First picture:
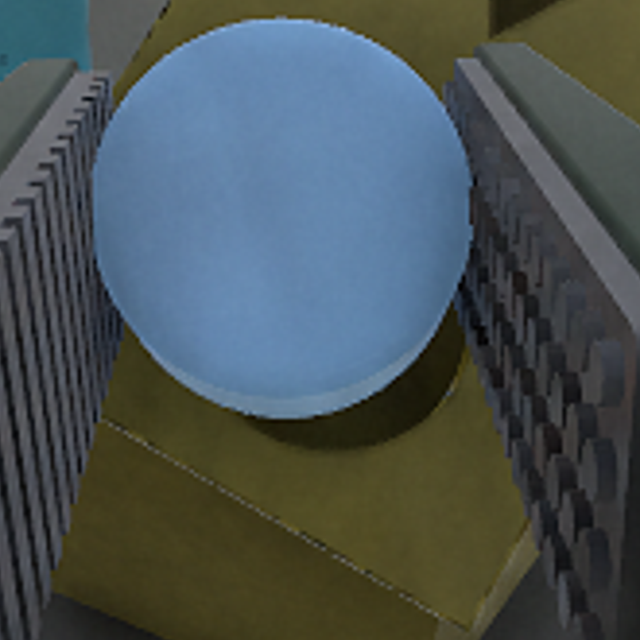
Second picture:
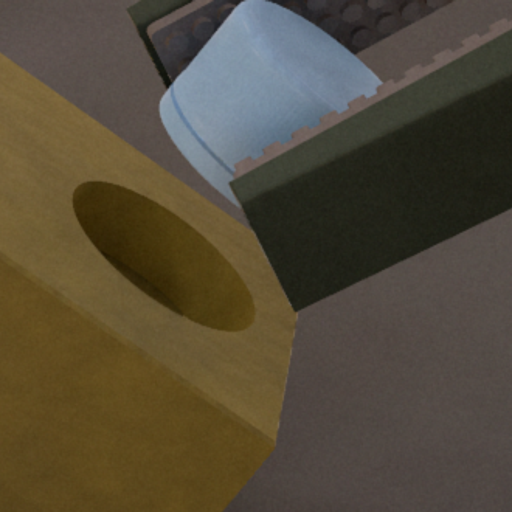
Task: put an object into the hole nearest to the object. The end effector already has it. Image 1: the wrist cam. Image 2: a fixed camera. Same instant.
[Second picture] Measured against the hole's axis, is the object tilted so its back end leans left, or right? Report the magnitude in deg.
right, 1 degree
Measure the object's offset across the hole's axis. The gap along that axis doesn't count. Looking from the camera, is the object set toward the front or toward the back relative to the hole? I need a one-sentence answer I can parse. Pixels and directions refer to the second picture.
It is set toward the front.
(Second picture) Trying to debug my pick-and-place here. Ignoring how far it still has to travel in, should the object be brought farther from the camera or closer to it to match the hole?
Farther
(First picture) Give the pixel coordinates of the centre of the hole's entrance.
[332, 303]
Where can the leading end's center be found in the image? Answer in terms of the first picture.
[286, 250]
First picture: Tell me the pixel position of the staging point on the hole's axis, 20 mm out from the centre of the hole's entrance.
[338, 264]
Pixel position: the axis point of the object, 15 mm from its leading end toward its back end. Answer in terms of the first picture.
[282, 213]
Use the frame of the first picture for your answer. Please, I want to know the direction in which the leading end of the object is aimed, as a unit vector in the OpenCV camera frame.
[-0.03, 0.07, 1.00]
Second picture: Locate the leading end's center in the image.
[248, 170]
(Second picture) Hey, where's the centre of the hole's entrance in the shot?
[165, 255]
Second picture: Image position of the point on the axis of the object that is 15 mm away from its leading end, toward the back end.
[314, 90]
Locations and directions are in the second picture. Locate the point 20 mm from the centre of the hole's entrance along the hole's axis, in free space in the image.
[245, 151]
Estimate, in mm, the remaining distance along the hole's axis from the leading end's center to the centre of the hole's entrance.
19.6 mm
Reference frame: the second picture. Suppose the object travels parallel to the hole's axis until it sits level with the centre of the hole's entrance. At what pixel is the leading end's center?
[168, 272]
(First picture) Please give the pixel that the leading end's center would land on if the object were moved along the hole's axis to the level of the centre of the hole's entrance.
[287, 291]
